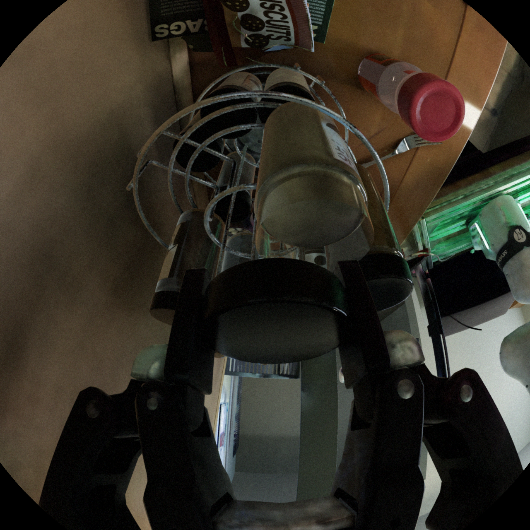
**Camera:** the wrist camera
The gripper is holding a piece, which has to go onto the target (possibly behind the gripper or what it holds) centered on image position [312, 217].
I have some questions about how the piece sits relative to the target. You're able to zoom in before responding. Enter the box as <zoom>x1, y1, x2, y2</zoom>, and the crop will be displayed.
<zoom>160, 150, 440, 430</zoom>
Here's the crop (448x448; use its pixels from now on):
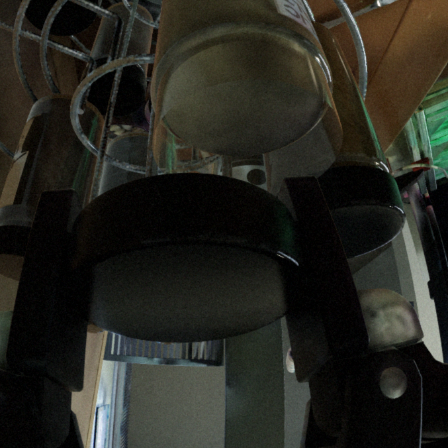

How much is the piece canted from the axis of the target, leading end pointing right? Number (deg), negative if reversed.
-3.9

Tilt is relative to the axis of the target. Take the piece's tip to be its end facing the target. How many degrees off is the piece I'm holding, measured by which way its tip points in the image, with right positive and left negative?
-3.9°

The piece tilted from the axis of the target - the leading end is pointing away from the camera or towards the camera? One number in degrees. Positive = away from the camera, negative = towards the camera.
9.5

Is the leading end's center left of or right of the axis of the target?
left

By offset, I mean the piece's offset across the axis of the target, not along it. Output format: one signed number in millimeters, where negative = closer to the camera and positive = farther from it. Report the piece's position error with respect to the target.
7.3

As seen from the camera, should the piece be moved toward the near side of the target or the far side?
near
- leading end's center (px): (183, 250)
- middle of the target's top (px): (243, 107)
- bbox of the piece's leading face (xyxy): [71, 171, 295, 297]
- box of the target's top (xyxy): [162, 41, 323, 156]
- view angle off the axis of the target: 45.8 degrees
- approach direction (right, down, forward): [0.05, -0.84, 0.54]
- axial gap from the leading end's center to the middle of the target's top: 31.3 mm
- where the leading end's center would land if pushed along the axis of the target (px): (187, 130)
